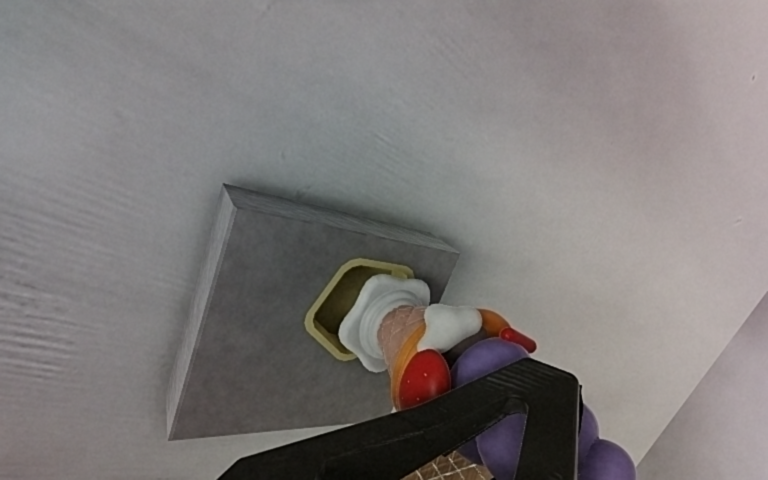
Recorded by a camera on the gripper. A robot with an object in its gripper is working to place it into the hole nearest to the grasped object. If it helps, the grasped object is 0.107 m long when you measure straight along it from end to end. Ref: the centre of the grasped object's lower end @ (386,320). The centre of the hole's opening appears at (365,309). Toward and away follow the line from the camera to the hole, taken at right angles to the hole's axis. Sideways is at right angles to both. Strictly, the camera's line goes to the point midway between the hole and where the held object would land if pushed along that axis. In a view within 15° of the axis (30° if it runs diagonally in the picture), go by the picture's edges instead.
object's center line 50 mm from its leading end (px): (470,382)
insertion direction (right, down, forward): [-0.46, -0.39, 0.80]
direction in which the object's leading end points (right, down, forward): [-0.51, -0.22, 0.83]
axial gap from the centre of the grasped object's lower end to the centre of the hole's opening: 7.5 mm
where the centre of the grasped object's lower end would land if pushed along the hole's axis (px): (378,310)
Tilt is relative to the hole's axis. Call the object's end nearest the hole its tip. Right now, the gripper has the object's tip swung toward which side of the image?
Left
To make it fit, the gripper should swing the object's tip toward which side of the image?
Right
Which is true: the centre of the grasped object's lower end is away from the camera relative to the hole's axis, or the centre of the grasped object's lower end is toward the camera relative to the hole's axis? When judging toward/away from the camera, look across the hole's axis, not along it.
away
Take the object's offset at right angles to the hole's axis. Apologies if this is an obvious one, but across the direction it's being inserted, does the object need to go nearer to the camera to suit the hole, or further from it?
nearer
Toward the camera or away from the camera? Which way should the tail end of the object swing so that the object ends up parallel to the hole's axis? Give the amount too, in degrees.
away, 6 degrees
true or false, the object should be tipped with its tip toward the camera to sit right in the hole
true
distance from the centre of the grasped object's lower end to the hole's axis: 6.7 mm
